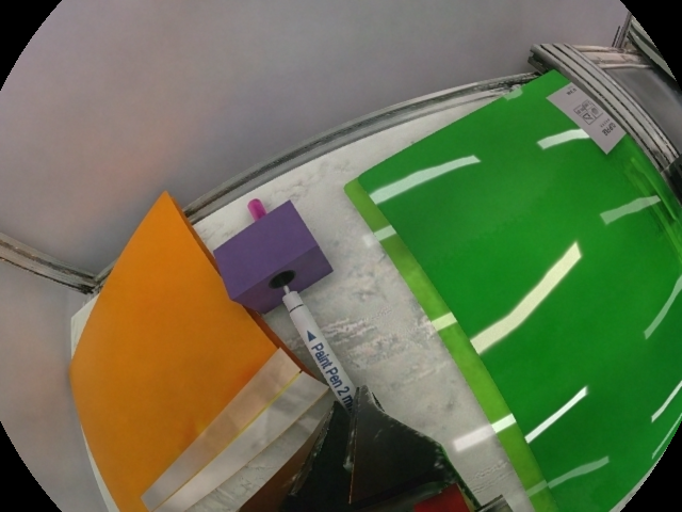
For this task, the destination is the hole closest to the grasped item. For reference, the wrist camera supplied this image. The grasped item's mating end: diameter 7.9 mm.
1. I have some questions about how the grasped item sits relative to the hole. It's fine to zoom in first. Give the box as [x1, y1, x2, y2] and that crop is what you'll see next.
[220, 220, 330, 330]
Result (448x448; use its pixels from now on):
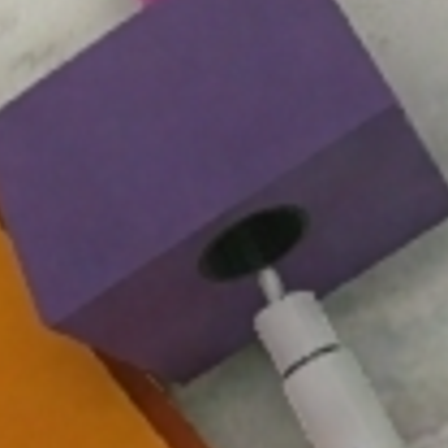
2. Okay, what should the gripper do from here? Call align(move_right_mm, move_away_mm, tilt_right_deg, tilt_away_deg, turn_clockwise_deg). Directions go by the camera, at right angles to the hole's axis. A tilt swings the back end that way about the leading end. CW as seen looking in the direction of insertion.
align(0.5, 0.1, 0, -5, 0)
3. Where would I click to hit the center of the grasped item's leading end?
(263, 270)
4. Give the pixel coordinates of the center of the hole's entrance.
(255, 244)
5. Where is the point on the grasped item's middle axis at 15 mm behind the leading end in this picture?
(319, 375)
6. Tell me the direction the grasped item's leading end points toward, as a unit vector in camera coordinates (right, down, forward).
[-0.51, -0.79, 0.34]
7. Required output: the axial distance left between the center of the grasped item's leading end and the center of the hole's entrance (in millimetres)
3.6
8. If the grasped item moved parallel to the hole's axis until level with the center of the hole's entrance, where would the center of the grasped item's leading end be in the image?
(251, 246)
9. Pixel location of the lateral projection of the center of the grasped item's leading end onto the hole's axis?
(267, 268)
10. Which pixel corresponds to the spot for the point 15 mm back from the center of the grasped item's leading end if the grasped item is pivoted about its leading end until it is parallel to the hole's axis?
(318, 373)
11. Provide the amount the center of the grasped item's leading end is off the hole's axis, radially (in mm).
0.5
